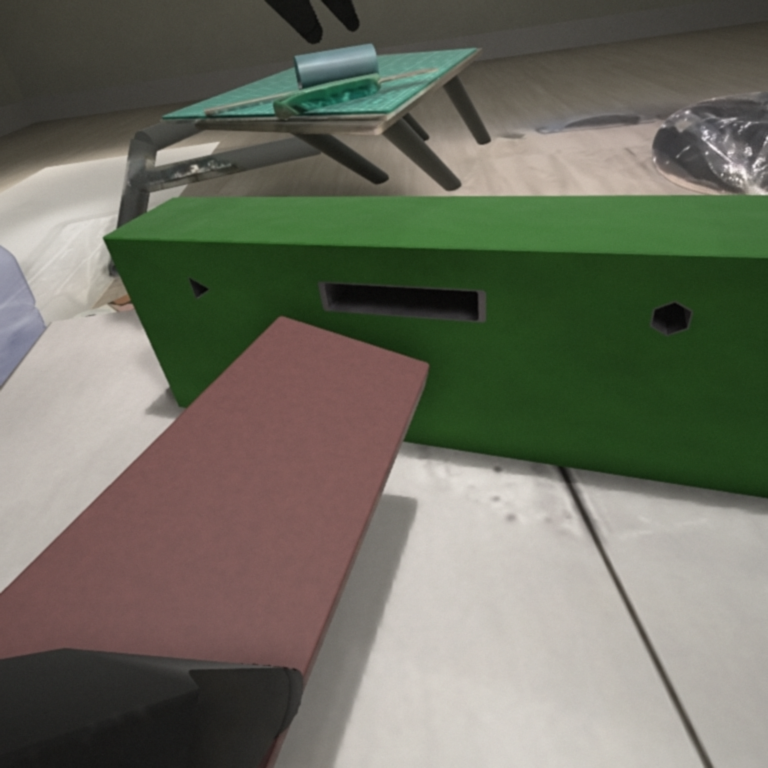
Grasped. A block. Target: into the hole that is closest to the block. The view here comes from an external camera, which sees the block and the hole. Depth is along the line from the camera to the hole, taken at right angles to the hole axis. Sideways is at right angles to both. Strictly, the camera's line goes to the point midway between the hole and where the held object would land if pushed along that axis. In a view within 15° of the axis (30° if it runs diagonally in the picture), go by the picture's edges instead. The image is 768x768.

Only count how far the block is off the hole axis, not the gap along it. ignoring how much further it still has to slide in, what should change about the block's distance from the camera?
make it closer
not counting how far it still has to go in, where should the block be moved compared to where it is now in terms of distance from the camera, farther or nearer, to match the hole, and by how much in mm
nearer, 7.1 mm
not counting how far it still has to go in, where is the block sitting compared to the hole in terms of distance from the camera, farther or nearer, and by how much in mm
farther, 7.1 mm
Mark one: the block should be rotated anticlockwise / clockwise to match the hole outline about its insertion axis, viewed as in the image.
anticlockwise
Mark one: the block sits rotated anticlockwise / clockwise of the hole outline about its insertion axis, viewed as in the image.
clockwise
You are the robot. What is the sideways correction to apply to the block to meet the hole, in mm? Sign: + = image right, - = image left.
+2.8 mm
